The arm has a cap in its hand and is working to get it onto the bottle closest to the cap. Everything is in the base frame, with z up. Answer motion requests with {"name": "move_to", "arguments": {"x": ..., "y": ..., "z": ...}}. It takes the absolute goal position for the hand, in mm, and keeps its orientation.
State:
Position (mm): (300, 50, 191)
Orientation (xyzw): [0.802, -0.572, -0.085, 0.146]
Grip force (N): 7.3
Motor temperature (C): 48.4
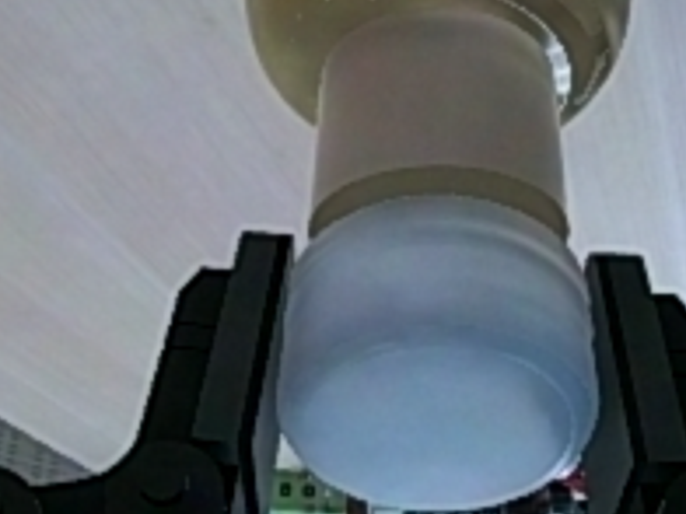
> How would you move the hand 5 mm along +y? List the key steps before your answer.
Now at (300, 50, 191)
Move by (0, 5, 0)
x: 300 + 0 = 300
y: 50 + 5 = 55
z: 191 + 0 = 191
So: {"name": "move_to", "arguments": {"x": 300, "y": 55, "z": 191}}
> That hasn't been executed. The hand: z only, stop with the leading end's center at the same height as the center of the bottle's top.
{"name": "move_to", "arguments": {"x": 300, "y": 50, "z": 183}}
